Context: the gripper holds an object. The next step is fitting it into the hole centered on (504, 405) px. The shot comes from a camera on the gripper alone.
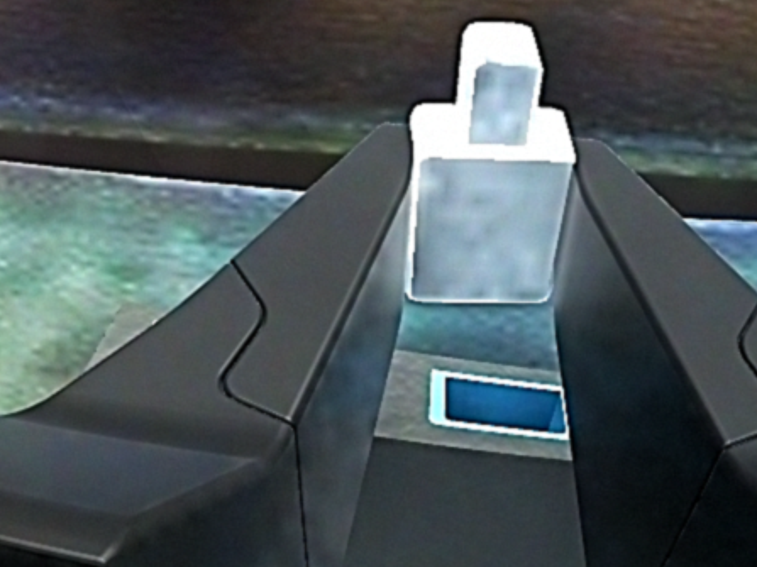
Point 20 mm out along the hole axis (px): x=534, y=298
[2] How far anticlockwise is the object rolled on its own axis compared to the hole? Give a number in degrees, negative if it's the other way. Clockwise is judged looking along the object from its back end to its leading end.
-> 5
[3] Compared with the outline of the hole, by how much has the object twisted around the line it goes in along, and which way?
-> Anticlockwise, 5°.
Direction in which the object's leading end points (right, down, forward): [-0.07, 0.84, 0.54]
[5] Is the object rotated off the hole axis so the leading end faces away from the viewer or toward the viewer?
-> Away
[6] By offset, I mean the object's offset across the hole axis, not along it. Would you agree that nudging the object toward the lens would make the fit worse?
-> Yes
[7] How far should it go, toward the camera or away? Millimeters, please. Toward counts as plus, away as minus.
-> -13.3 mm
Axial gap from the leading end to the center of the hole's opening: 29.3 mm
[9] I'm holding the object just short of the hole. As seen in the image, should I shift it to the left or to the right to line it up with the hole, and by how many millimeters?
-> To the right, 8.0 mm
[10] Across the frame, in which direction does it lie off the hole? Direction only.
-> left
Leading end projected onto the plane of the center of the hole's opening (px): x=435, y=450
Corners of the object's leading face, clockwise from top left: x=403, y=252, x=540, y=255, x=550, y=306, x=404, y=303
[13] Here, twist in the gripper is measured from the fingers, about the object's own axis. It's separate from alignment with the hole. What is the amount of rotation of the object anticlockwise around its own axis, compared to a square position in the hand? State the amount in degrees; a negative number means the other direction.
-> 5
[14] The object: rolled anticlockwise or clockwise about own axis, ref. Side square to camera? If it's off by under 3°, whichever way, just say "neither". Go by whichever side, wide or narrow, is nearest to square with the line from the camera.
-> Anticlockwise
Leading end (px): x=475, y=278
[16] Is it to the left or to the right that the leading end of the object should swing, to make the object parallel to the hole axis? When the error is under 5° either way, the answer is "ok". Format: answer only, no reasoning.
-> ok
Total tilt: 12°
